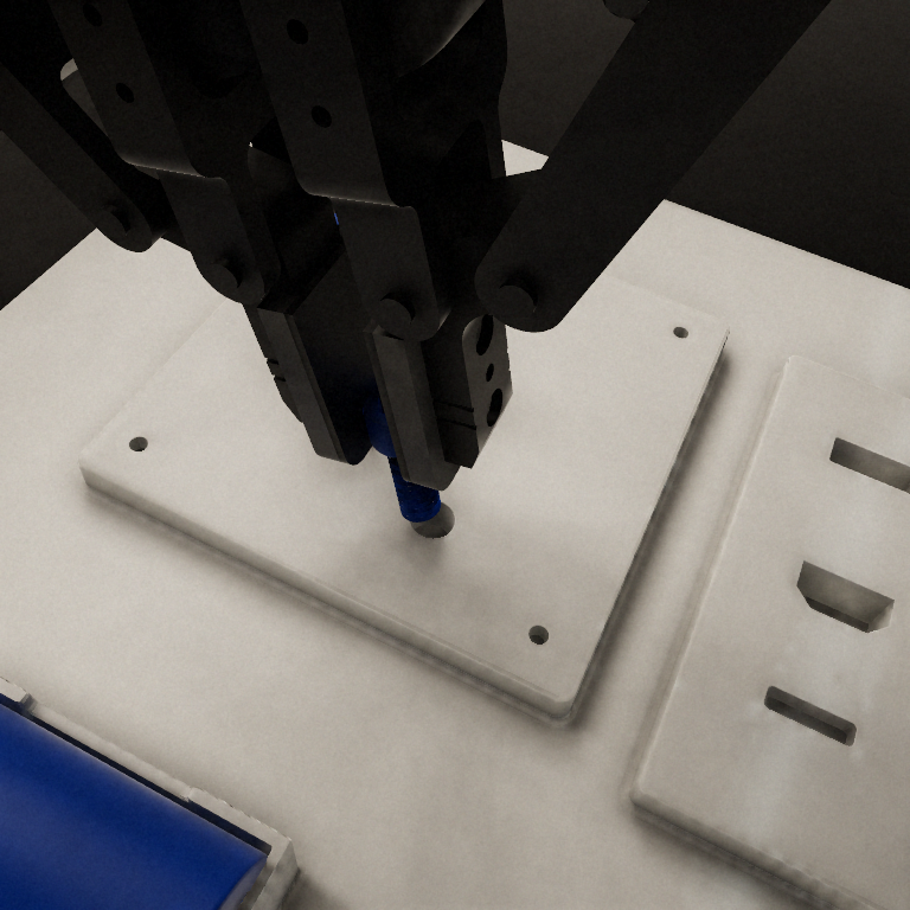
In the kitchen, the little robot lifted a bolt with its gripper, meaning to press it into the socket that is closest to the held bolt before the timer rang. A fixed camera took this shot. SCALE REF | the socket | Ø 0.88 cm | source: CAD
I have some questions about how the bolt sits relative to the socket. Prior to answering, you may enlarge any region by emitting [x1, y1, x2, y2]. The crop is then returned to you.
[370, 460, 490, 580]
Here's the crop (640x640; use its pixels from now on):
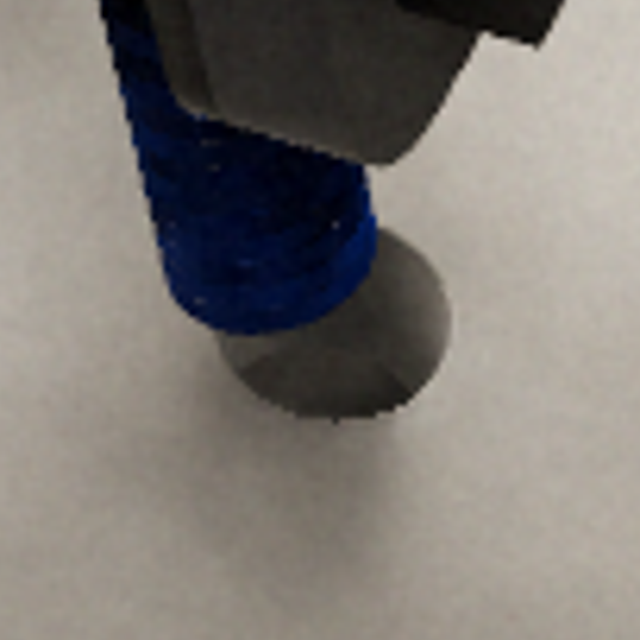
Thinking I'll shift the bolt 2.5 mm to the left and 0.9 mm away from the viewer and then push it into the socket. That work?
No. That move goes the wrong way. Swing the bolt's tail end 12.6° to the right and 8.0° toward the viewer, pivoting on its lower end. Move the bolt 2.5 mm to the right and 0.9 mm away from the viewer. Then guide it straight in.
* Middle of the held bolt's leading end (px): [272, 257]
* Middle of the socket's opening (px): [333, 315]
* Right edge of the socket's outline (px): [449, 329]
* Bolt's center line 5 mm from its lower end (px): [252, 166]
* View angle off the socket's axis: 32.3°
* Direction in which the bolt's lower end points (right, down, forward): [0.12, 0.70, 0.70]
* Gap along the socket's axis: 4.9 mm
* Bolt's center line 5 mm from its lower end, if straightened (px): [280, 182]
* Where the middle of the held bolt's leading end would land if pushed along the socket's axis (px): [265, 327]
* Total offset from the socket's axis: 2.7 mm
